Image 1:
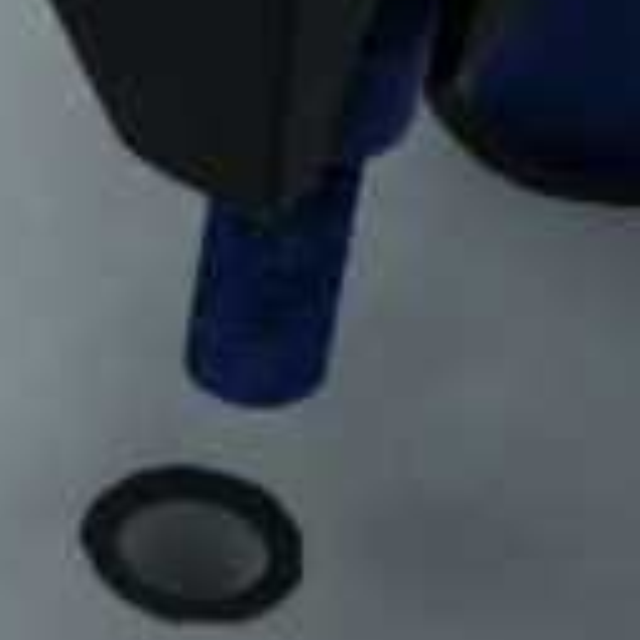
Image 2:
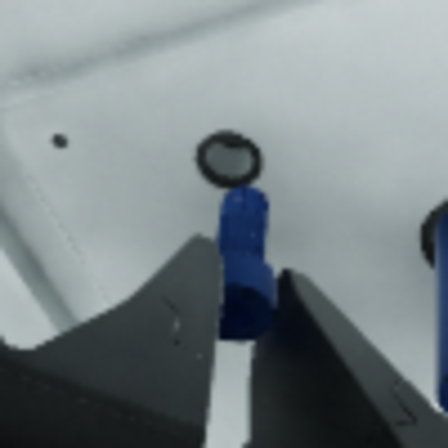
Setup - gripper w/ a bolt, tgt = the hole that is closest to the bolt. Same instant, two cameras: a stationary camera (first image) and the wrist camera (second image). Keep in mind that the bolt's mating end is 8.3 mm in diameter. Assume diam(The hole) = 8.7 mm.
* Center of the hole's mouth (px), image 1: [193, 544]
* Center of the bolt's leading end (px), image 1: [254, 366]
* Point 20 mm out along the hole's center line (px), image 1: [238, 303]
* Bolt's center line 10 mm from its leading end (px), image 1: [277, 235]
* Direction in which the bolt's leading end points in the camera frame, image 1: [-0.07, 0.71, 0.70]
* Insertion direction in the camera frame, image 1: [-0.06, 0.66, 0.75]
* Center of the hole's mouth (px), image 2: [229, 160]
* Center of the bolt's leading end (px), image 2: [245, 204]
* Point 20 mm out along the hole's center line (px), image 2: [212, 229]
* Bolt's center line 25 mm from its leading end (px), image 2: [235, 299]
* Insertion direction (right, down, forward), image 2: [0.14, -0.50, 0.85]
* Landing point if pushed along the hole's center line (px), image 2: [252, 167]
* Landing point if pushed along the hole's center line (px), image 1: [229, 497]
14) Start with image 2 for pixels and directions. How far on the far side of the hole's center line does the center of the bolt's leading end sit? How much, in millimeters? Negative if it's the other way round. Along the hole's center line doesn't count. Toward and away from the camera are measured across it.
0.3
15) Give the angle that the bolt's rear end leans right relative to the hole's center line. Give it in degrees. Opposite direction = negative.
4
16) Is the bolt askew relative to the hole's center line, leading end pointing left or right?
Left
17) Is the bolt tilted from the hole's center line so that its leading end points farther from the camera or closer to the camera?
Farther
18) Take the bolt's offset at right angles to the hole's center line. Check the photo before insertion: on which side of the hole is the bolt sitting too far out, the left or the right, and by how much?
The right, 4.5 mm
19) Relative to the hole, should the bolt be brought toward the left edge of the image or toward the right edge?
It should be brought toward the left edge.
